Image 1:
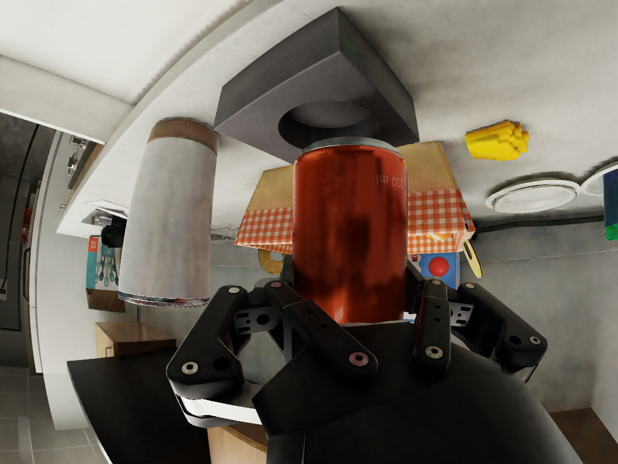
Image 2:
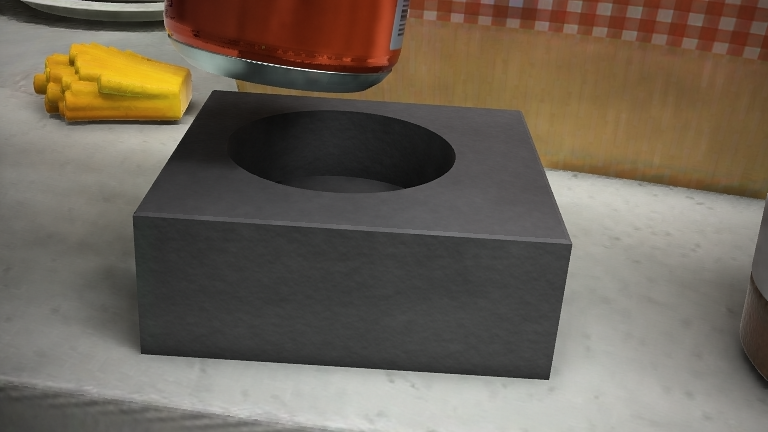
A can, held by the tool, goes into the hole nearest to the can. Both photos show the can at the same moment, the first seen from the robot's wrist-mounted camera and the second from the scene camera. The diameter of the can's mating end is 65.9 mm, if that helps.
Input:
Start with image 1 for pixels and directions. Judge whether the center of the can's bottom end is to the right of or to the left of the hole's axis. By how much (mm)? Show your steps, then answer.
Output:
Leading end at [349, 151], hole at [328, 130]
Gap along the axis ≈ 22.5 mm
Pushed straight in, it lands at [348, 119]
Its miss has a component of 20.3 px to the right
Scale that way ≈ 1.55 px/mm
Offset = 20.3 / 1.55 = 13.1 mm
Answer: 13.1 mm right
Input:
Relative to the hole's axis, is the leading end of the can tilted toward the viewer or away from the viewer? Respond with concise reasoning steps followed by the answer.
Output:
If it were straight, the can would be seen about 63° from end-on
It's seen about 73° from end-on
Its tail end leans 73 - 63 = 10° away from the viewer, so its leading end points toward the viewer
Answer: toward
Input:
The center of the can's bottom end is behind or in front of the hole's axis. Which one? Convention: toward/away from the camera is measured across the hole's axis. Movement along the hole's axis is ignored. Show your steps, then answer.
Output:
Image 1: leading end at [349, 151], hole at [328, 130]
Image 2: leading end at [279, 72], hole at [341, 147]
Let g be the gap along the axis, d the offset away from image 1's camera, and s the offset to the right in image 1
s ≈ 13.2 mm
In image 1 it looks 11.8 mm out along the axis: 0.85 g + 0.52 d - 0.02 s = 11.8
In image 2 it looks -18.6 mm across the axis (right is positive): 0.6 d - 0.8 s = -18.6
Solving: g = 22.4 mm, d = -13.4 mm
Answer: in front
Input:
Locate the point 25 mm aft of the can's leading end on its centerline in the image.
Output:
[350, 192]
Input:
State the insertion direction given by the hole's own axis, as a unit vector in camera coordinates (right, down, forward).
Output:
[0.03, -0.98, 0.17]
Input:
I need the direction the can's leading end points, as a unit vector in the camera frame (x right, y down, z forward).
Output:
[0.01, -1.00, 0.00]
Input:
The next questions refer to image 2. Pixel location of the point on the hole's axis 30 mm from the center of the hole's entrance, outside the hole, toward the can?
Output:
[346, 47]
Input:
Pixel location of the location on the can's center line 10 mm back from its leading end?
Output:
[283, 37]
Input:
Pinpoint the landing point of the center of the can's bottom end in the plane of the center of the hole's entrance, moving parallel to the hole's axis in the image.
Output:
[278, 147]
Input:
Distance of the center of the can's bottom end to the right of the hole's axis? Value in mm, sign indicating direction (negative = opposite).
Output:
-18.7
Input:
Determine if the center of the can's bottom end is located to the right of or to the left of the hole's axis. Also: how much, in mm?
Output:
18.7 mm left
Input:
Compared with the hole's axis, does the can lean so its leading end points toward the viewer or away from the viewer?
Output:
toward
